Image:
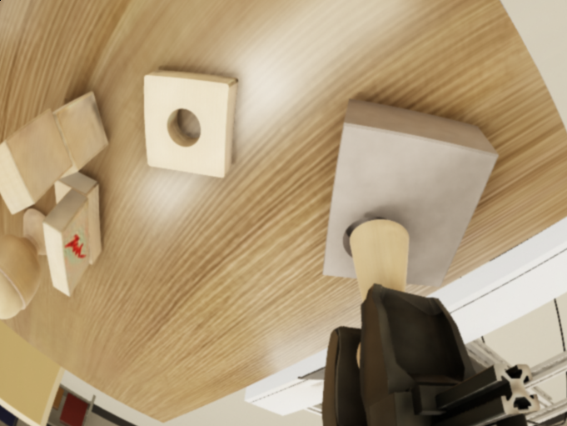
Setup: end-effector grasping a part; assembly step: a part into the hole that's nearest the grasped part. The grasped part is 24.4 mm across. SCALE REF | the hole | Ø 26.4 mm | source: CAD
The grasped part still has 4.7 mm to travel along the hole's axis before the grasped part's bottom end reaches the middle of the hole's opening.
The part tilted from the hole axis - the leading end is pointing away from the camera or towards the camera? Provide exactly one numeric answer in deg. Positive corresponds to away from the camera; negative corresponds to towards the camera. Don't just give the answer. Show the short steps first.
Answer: Leading end at [379, 240]
20 mm back along its center line: [382, 280]
If it were straight, that would be at [381, 275]
The difference has a component of 5.7 px away from the camera
At about 1.87 px/mm, that's 5.7 / 1.87 = 3.0 mm
Its back end leans asin(3.0 / 20) = 9° that way, so its leading end points towards the camera
So: -9

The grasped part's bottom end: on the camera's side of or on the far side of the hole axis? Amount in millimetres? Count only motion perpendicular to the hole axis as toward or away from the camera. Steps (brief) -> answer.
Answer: Leading end at [379, 240], hole at [373, 241]
Gap along the axis ≈ 4.7 mm
Pushed straight in, it lands at [379, 232]
Its miss has a component of 8.7 px towards the camera
Scale that way ≈ 1.82 px/mm
Offset = 8.7 / 1.82 = 4.8 mm
So: 4.8 mm to the camera's side

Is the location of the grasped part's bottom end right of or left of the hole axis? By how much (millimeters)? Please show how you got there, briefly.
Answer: Leading end at [379, 240], hole at [373, 241]
Gap along the axis ≈ 4.7 mm
Pushed straight in, it lands at [379, 232]
Its miss has a component of 6.0 px right
Scale that way ≈ 2.35 px/mm
Offset = 6.0 / 2.35 = 2.6 mm
So: 2.6 mm right

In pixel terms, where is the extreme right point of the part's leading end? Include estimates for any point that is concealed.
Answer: [409, 238]

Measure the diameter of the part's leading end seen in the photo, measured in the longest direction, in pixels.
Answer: 59

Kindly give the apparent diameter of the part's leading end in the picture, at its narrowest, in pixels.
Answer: 39

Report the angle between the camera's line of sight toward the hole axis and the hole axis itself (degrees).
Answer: 40

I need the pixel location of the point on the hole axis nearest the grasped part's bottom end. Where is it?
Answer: [373, 249]
